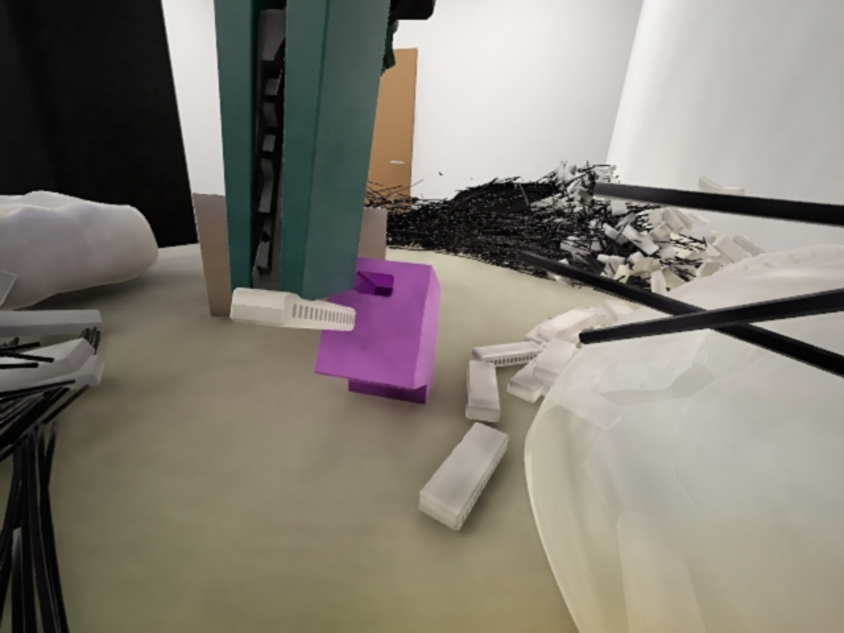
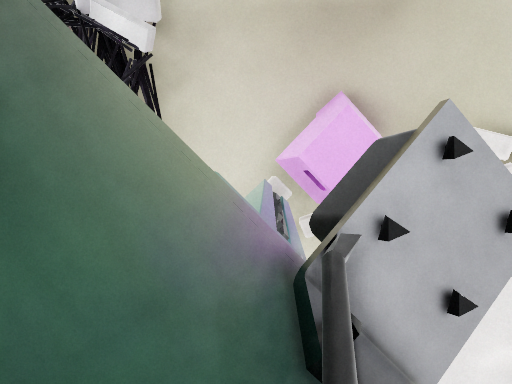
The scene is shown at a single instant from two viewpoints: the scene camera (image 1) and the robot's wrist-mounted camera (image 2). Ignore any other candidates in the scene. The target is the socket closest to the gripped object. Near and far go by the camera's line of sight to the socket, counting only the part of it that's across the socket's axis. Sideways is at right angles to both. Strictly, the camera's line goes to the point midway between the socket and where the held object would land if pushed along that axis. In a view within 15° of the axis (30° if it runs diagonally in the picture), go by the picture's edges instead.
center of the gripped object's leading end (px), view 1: (336, 318)
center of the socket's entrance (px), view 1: (373, 283)
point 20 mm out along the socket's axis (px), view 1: (347, 262)
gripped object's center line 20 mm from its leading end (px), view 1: (296, 312)
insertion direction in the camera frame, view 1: [0.15, 0.14, 0.98]
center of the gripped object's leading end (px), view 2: (283, 184)
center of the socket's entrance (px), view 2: (315, 180)
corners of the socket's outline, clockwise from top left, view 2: (302, 170), (308, 170), (327, 190), (321, 190)
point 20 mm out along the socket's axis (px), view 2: (279, 218)
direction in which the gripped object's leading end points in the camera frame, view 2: [0.69, -0.72, 0.05]
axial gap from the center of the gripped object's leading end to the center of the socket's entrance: 8 mm
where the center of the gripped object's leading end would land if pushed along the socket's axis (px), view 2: (295, 170)
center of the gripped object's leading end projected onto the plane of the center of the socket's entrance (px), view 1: (346, 321)

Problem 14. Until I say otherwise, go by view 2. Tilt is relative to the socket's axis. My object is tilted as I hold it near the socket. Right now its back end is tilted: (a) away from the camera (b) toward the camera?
a

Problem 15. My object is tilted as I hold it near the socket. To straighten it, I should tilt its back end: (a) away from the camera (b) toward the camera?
b

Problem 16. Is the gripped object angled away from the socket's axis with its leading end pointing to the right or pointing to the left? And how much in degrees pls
0 deg

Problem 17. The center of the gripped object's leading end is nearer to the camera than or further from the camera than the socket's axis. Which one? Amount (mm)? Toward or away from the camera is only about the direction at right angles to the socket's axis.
10 mm further

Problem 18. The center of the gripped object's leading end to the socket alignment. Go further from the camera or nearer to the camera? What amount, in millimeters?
10 mm nearer
